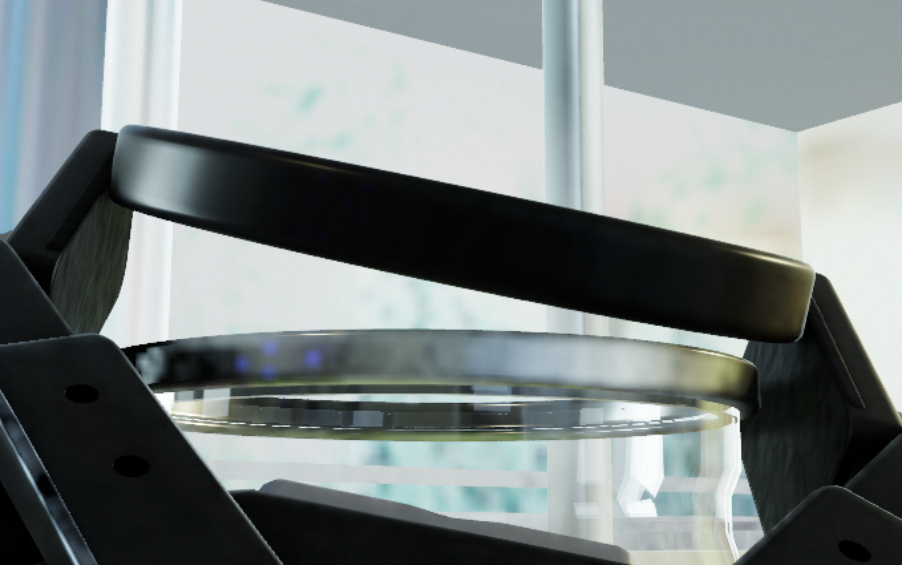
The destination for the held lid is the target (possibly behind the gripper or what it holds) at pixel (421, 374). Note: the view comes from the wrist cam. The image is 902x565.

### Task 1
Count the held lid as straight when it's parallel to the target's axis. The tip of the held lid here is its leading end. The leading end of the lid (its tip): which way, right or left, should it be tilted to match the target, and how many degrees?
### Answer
Right, 11°
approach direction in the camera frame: [-0.01, 0.98, -0.19]
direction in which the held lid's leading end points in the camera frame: [-0.20, 0.98, 0.04]
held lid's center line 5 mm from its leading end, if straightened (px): [450, 227]
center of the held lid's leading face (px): [450, 268]
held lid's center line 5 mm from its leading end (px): [459, 227]
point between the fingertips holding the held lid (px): [448, 234]
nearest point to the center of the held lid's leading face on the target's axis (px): [422, 266]
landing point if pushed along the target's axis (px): [450, 375]

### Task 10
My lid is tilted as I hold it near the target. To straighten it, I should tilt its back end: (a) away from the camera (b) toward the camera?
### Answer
a
